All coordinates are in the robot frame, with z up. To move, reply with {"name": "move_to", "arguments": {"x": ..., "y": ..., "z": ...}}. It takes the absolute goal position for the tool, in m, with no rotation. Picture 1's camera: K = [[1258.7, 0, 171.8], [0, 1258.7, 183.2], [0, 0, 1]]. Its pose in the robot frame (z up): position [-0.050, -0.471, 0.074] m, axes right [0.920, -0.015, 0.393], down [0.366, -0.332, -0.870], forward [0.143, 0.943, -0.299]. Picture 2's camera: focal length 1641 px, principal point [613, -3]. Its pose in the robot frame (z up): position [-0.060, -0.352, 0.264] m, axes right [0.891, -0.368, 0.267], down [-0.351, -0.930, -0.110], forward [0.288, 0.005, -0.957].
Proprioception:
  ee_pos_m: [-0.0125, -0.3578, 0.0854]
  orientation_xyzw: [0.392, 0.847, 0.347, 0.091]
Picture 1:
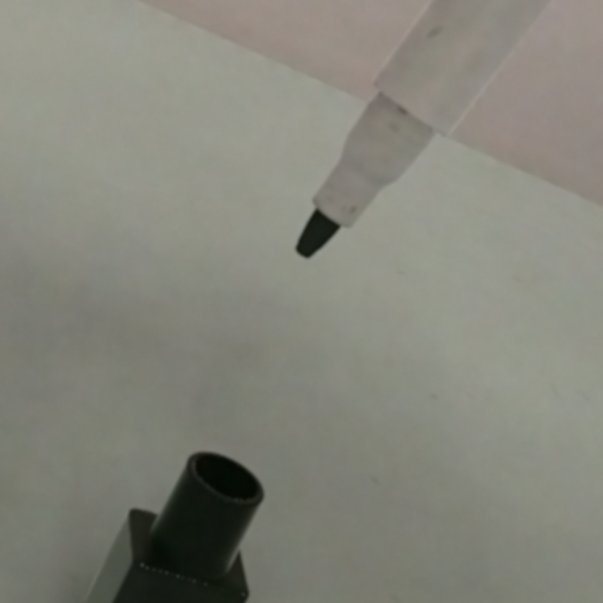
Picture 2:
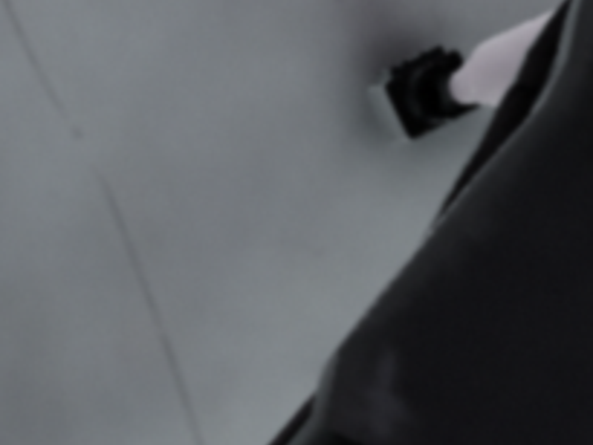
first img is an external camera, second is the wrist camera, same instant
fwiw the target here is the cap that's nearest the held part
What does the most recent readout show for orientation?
[0.392, 0.847, 0.347, 0.091]
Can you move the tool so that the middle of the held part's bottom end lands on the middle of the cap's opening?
{"name": "move_to", "arguments": {"x": -0.0089, "y": -0.3576, "z": 0.0589}}
